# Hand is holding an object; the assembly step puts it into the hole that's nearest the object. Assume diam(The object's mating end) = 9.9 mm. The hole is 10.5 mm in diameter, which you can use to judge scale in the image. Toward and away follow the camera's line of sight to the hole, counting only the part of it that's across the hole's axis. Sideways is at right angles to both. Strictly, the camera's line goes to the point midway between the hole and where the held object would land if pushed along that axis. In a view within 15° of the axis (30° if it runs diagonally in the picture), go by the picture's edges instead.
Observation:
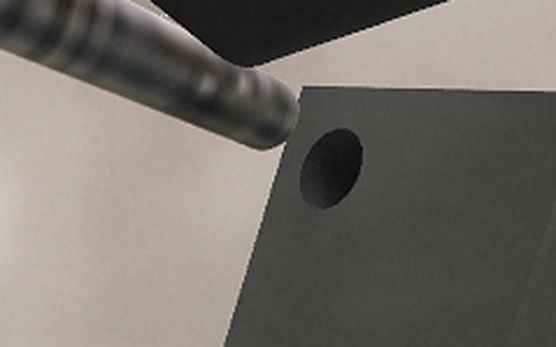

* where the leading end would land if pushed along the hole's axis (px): (339, 149)
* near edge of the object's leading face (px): (299, 129)
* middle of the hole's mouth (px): (330, 169)
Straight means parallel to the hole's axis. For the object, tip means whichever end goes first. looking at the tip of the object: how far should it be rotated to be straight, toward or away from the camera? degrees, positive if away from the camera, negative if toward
+2.3°
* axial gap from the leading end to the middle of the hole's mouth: 11.4 mm
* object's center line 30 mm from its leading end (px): (83, 31)
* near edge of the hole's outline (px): (356, 181)
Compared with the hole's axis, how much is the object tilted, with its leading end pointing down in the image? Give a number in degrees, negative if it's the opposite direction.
-0.9
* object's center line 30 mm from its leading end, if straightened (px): (90, 29)
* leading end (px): (279, 120)
